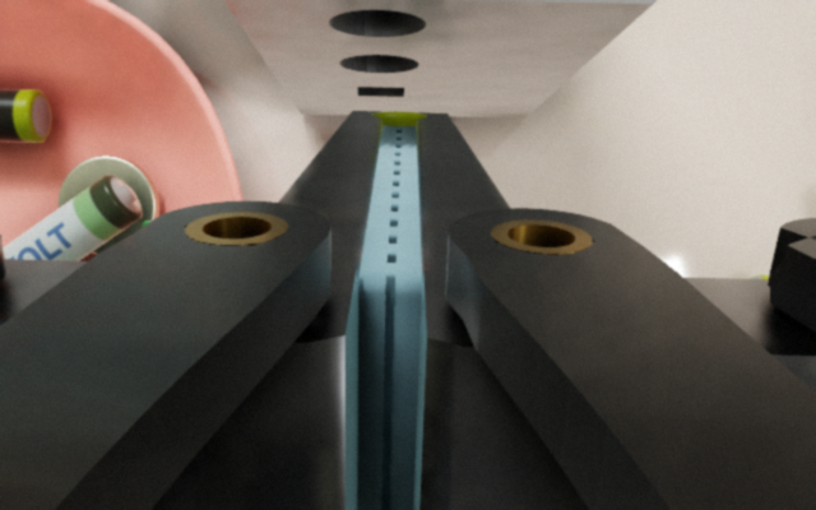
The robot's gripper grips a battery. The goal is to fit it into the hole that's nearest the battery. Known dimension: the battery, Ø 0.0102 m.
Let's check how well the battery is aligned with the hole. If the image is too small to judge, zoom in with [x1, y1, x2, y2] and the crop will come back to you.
[320, 0, 520, 200]
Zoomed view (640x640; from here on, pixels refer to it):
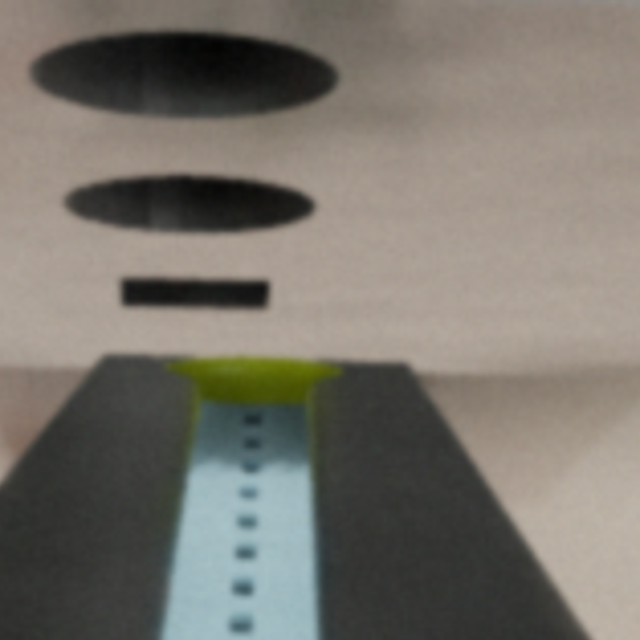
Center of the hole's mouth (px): x=189, y=205
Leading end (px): x=252, y=372
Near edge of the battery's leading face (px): x=253, y=351
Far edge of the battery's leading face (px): x=250, y=392
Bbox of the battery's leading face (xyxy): [138, 351, 365, 392]
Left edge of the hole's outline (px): x=62, y=203
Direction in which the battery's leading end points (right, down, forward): [0.01, -1.00, 0.00]
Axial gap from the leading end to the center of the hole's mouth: 8.3 mm
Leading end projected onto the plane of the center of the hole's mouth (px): x=253, y=189
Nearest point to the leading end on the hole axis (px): x=188, y=384
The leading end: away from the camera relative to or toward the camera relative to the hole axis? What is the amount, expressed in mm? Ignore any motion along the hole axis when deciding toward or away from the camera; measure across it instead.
Toward, 3.6 mm
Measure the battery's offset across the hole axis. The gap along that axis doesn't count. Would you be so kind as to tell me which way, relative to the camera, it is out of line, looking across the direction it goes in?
Toward the camera
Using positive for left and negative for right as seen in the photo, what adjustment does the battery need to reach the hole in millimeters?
+2.9 mm
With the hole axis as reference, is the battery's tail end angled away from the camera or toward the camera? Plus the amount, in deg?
Toward, 1.0 degrees
